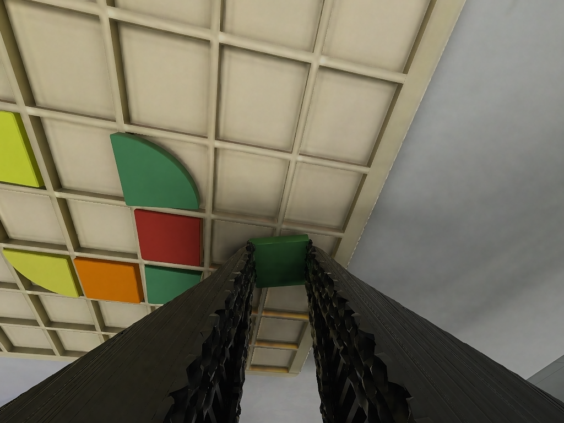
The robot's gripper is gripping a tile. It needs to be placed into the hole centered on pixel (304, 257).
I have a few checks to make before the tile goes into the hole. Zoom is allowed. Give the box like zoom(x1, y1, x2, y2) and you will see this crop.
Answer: zoom(180, 180, 370, 370)
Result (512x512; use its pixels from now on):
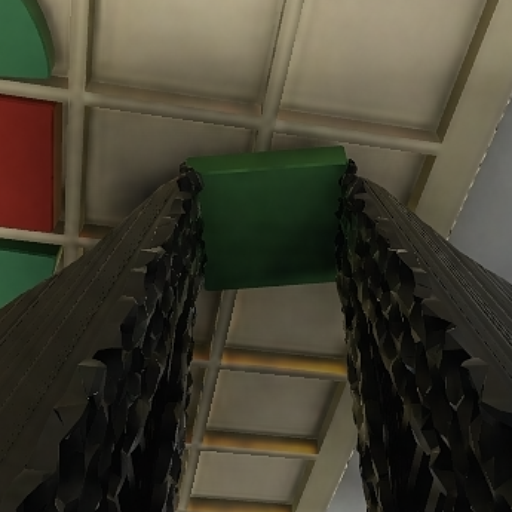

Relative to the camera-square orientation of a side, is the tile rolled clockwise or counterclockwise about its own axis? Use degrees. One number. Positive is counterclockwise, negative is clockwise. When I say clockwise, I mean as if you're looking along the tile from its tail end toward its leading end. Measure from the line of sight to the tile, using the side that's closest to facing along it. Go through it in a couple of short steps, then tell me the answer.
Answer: Across its leading end, its midline runs from (196, 218) to (346, 206)
Square to the camera, that would run from (196, 214) to (346, 210)
So it's rolled about 4° counterclockwise
Answer: 4

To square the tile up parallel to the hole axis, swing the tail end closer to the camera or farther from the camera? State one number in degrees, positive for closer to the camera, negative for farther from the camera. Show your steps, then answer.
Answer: Leading end at (271, 212)
10 mm back along its center line: (272, 255)
If it were straight, that would be at (272, 255)
The difference has a component of 0.1 px farther from the camera
At about 4.74 px/mm, that's 0.1 / 4.74 = 0.0 mm
Its tail end leans asin(0.0 / 10) = 0° that way
Answer: 0

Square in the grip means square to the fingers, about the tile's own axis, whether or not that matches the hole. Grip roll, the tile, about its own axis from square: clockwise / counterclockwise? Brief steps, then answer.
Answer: Across its leading end, its midline runs from (196, 218) to (346, 206)
Square in the fingers, that would run from (195, 212) to (346, 212)
So it's rolled about 6° counterclockwise
Answer: Counterclockwise

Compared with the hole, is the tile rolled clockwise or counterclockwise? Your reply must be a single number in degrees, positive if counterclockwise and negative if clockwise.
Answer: 15

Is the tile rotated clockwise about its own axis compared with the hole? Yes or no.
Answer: No
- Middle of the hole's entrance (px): (336, 208)
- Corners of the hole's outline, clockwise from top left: (272, 130), (437, 155), (390, 275), (244, 257)
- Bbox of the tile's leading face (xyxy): [185, 144, 348, 272]
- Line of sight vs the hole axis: 41°
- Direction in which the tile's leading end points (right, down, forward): [-0.02, -0.47, 0.88]

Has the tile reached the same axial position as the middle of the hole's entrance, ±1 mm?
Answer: Yes
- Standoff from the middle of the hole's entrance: 0.5 mm
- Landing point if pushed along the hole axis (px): (271, 210)
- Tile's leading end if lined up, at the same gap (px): (336, 210)
